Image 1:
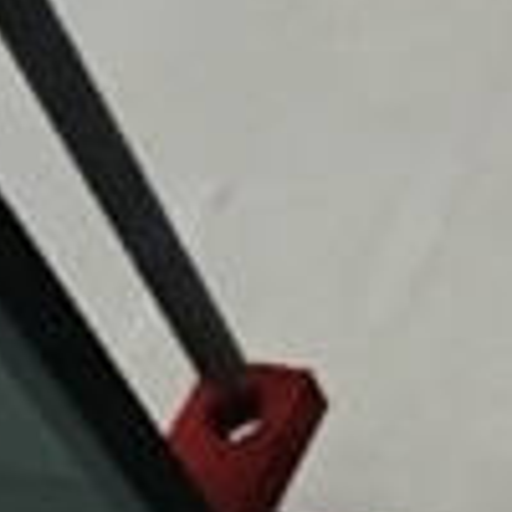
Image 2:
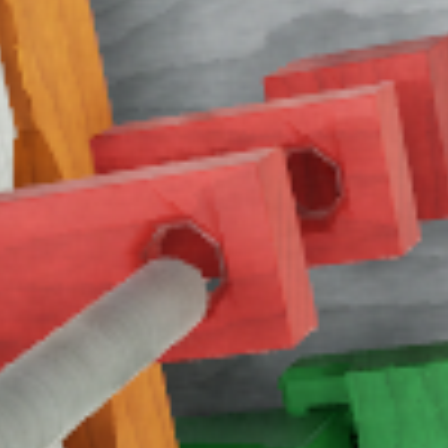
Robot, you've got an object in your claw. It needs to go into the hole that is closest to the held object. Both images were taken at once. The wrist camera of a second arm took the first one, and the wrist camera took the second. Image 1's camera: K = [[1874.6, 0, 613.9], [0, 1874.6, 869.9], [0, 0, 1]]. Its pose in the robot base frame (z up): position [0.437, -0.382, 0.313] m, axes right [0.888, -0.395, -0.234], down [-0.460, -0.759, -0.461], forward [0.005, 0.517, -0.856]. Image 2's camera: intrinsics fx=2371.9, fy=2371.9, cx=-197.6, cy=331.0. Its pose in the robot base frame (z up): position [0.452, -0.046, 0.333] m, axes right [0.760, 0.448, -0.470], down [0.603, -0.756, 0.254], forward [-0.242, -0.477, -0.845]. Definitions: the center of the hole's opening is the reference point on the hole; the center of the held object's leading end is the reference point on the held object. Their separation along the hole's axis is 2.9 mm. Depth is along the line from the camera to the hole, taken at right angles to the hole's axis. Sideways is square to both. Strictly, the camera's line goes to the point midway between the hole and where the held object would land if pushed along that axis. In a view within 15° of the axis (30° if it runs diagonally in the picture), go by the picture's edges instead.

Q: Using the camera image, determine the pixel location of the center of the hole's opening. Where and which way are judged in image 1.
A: (232, 413)

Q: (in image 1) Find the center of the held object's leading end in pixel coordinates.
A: (235, 390)

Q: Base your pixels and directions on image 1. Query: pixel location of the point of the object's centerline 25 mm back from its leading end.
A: (170, 276)

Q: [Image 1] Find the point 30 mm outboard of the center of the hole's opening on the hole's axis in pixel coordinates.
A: (149, 278)

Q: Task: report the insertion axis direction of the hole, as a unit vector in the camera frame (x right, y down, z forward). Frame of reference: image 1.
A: [0.23, 0.46, 0.86]

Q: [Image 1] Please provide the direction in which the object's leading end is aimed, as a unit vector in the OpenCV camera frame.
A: [0.22, 0.47, 0.86]

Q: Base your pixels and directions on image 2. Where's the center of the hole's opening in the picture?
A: (175, 269)

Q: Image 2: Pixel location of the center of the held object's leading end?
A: (188, 281)

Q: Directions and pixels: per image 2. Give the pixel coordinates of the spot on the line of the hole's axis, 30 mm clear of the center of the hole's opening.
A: (69, 342)

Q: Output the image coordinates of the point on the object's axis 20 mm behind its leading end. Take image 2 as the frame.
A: (123, 332)

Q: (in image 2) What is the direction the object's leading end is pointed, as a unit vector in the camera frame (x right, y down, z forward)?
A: [0.46, -0.27, 0.85]

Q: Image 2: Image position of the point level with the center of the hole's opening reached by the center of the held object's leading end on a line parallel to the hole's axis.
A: (197, 274)

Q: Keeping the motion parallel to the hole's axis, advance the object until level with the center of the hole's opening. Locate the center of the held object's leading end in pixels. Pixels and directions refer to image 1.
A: (242, 403)

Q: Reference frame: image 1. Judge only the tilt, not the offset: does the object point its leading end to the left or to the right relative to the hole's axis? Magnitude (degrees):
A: 1° left

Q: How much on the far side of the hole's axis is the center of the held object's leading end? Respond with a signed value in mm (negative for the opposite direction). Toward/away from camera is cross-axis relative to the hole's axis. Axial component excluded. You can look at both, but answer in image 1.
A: 1

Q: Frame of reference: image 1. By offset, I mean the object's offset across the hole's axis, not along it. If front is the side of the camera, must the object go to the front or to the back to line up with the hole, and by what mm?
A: To the front, 1 mm.

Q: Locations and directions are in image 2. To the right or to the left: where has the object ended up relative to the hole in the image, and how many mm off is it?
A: To the right, 2 mm

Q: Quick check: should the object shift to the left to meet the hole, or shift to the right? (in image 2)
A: It should shift to the left.
